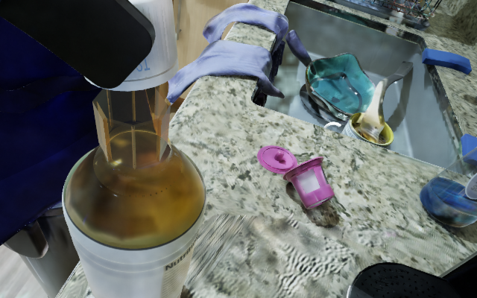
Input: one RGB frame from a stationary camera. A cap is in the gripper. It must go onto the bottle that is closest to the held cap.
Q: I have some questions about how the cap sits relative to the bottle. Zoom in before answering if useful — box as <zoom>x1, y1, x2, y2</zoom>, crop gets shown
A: <zoom>60, 0, 210, 150</zoom>
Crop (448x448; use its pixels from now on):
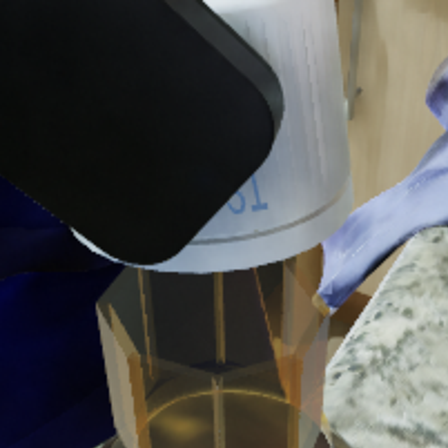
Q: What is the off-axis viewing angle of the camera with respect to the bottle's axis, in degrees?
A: 50.0°
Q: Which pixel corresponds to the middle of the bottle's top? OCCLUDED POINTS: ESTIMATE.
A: (217, 305)
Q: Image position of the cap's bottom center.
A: (215, 200)
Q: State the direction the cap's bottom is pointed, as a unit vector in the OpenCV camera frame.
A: [-0.04, 0.75, 0.66]
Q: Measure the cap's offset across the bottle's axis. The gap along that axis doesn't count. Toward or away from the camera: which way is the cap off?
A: Away from the camera
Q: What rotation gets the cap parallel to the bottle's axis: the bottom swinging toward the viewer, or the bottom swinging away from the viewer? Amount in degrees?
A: away, 7.7°
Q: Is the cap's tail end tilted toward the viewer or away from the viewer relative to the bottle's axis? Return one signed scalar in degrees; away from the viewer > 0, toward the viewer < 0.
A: +7.7
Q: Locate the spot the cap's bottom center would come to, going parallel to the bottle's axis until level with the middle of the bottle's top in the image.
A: (218, 293)
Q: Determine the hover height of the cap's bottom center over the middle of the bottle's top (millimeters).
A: 13.4 mm
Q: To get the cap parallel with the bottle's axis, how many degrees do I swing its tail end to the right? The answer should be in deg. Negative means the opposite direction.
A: +8.2
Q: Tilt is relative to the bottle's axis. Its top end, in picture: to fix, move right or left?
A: right
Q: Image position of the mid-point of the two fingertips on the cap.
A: (266, 125)
